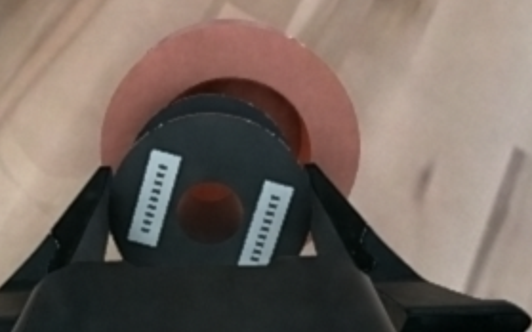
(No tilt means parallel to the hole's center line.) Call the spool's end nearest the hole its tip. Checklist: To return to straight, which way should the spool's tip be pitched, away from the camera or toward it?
The tip should be pitched 4° toward the camera.

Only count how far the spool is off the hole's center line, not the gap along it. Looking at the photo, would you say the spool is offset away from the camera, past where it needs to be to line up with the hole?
Yes

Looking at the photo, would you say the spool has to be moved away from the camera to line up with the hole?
No

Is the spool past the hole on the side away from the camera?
Yes

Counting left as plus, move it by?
-8.7 mm
